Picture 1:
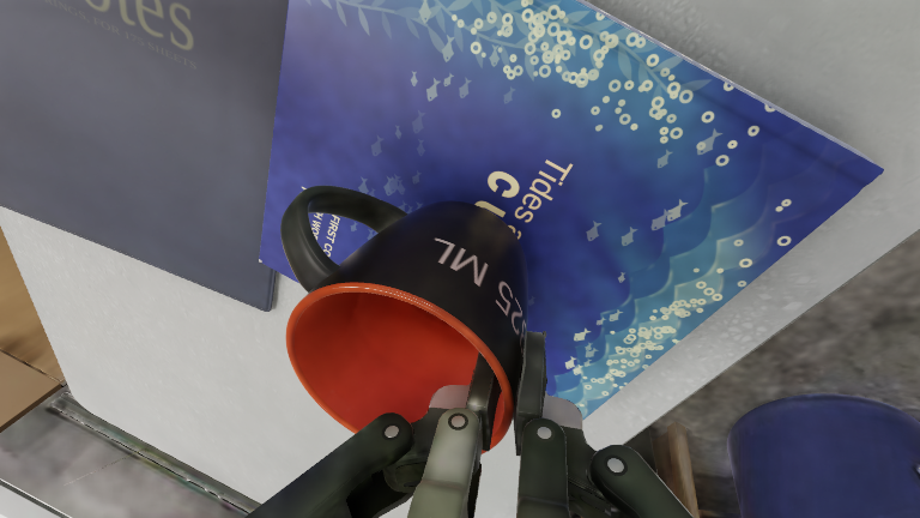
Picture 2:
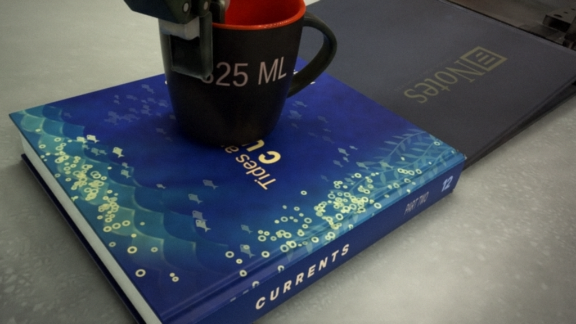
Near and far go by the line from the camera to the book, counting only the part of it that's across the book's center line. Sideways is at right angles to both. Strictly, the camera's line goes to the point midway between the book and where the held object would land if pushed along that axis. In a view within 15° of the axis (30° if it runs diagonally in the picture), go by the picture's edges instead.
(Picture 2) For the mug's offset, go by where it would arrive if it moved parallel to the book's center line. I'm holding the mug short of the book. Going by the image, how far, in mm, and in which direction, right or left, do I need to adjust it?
11.6 mm, right

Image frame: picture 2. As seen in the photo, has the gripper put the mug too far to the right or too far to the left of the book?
It has put it too far to the left.

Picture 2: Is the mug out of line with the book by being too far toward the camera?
No

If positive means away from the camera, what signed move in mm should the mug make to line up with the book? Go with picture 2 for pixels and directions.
-14.8 mm
